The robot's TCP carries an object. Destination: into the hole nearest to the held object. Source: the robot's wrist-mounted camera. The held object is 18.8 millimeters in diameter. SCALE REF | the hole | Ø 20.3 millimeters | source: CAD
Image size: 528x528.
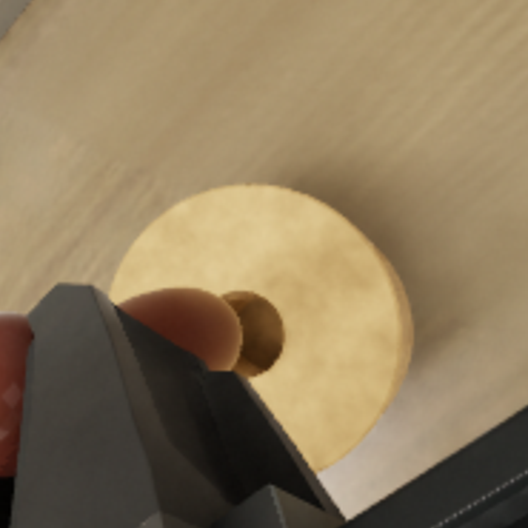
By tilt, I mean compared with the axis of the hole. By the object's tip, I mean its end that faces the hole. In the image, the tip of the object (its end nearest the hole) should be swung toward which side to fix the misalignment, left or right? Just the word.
left
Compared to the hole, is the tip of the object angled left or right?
Right.
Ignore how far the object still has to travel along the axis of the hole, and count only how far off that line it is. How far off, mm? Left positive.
-1.6 mm
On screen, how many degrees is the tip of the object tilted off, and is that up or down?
5°, up
